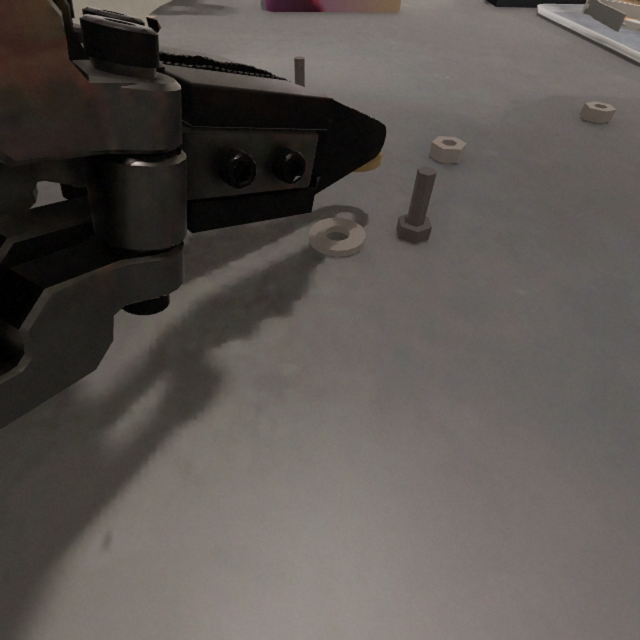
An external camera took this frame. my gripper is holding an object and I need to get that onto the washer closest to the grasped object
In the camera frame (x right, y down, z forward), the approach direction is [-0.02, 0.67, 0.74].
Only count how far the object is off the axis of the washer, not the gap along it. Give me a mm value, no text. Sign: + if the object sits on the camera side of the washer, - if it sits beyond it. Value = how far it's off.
-11.3
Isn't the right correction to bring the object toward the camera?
Yes
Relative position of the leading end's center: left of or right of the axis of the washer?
right
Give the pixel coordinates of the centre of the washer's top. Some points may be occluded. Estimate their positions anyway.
[337, 233]
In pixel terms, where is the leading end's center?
[355, 160]
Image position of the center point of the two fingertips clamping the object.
[370, 133]
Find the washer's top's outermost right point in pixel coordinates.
[365, 235]
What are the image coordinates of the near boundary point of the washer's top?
[335, 250]
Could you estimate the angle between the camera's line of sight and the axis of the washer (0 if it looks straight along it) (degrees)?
55.4
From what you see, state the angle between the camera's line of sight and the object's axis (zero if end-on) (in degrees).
65.5
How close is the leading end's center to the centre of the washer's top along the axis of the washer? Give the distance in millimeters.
15.9 mm
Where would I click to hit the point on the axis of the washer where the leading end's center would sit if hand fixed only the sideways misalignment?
[340, 179]
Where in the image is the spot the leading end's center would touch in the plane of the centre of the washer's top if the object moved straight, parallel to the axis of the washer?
[351, 212]
